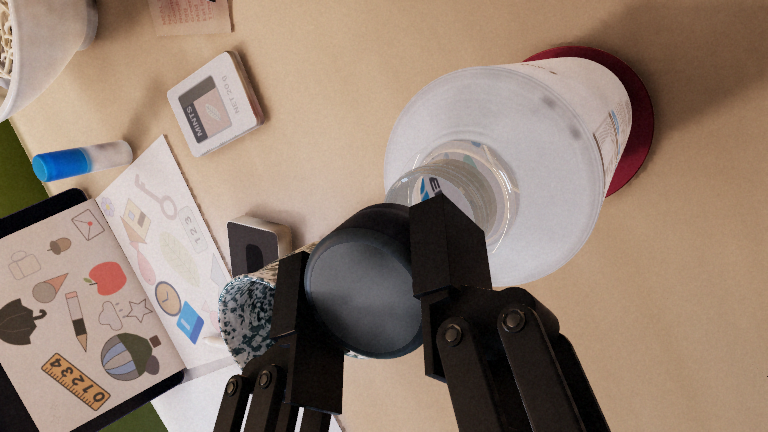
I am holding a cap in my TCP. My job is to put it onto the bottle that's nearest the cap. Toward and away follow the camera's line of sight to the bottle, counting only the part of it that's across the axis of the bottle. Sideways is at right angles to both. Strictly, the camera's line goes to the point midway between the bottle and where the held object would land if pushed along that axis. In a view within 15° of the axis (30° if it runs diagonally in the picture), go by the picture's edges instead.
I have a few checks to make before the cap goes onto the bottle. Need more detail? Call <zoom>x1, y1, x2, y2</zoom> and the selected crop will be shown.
<zoom>280, 140, 530, 390</zoom>
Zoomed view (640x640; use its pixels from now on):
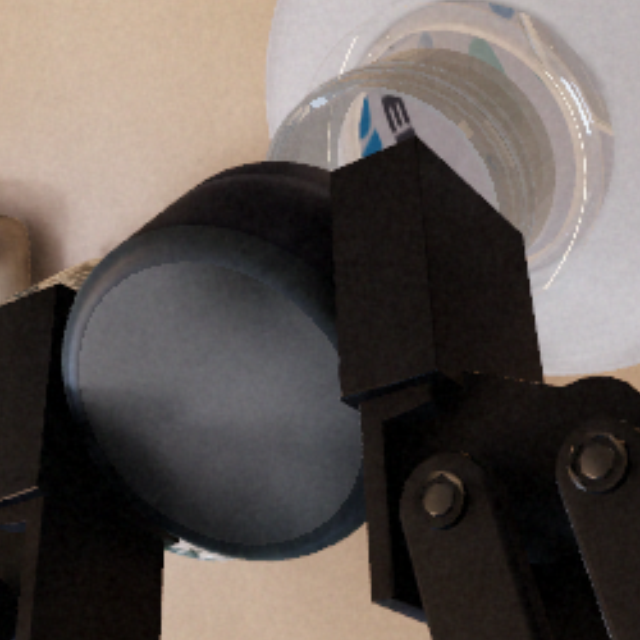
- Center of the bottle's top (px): [376, 211]
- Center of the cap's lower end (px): [297, 317]
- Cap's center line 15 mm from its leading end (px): [228, 392]
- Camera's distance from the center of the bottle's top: 11.2 cm
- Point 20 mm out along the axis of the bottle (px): [272, 290]
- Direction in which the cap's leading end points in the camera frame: [0.40, -0.33, 0.86]
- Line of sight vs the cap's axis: 34°
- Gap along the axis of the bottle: 5.1 mm
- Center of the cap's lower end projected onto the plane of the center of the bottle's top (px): [321, 297]
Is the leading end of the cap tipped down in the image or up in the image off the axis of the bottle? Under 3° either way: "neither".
Up
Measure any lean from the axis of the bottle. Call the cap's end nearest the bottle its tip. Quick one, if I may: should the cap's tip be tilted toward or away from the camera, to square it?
Toward
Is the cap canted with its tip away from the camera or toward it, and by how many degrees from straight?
Tip away from the camera, 3°
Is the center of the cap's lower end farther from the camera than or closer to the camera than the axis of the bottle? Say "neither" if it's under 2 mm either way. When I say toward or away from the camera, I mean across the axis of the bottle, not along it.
Farther
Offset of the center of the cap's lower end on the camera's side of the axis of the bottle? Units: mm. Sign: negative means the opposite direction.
-10.7
